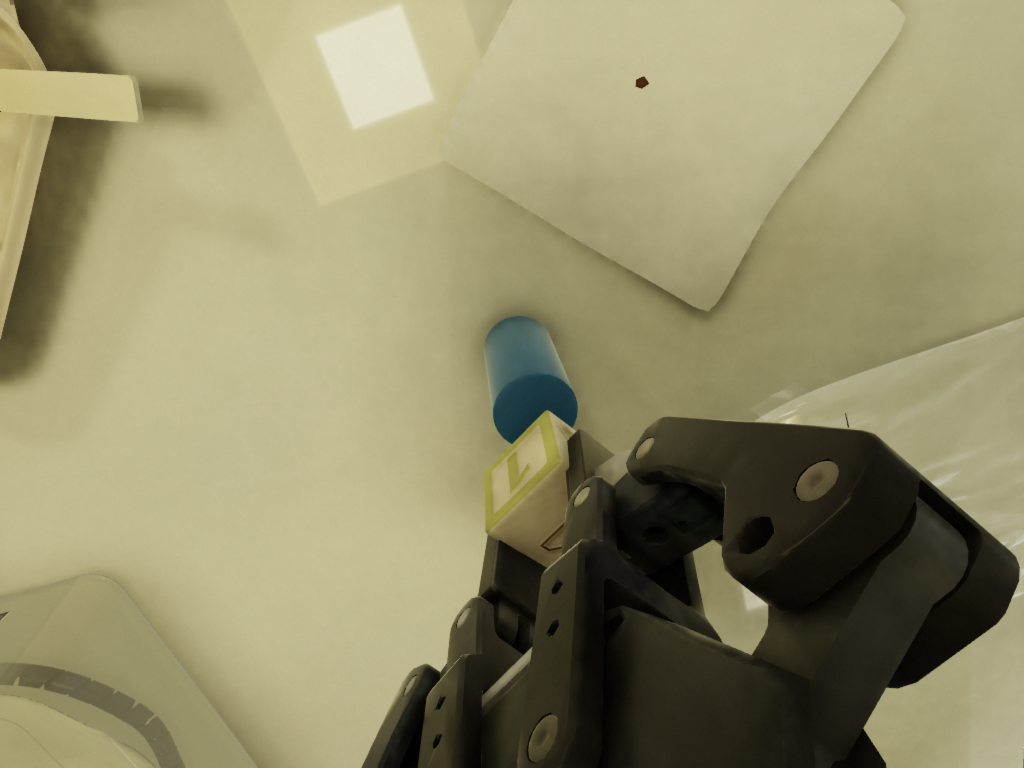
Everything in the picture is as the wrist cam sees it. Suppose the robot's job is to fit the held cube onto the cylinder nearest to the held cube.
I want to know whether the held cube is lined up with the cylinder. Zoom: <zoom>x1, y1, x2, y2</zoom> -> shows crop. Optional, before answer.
<zoom>400, 370, 650, 620</zoom>
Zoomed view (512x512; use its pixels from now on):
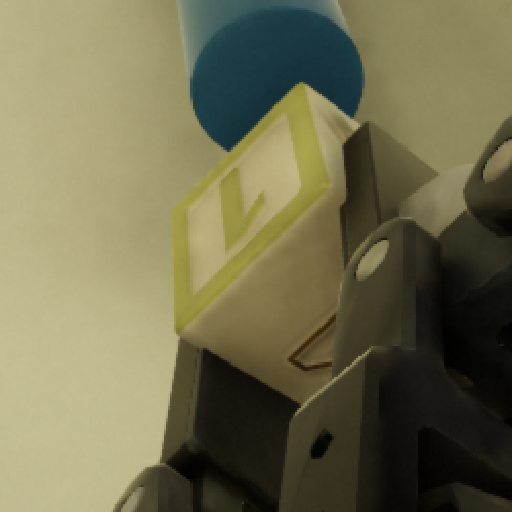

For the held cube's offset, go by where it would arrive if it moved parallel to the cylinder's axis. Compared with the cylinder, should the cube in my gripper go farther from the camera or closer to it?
It should go closer to the camera.

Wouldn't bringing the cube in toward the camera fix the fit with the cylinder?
Yes

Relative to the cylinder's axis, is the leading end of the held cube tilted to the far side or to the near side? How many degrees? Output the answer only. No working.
far side, 1°

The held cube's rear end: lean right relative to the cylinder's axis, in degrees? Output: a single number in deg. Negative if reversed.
-1

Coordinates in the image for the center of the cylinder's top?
(278, 88)

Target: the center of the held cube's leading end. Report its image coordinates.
(308, 199)

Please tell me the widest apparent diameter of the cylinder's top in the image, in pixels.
175 px

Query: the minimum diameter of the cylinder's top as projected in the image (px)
152 px

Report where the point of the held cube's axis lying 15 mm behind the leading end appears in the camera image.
(322, 256)

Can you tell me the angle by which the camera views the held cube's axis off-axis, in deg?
33°

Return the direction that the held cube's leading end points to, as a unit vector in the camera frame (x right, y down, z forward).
[-0.07, -0.41, 0.91]

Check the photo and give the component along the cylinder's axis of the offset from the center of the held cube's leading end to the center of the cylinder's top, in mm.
21.8 mm

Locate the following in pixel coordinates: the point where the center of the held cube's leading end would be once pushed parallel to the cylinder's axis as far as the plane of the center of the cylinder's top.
(288, 129)
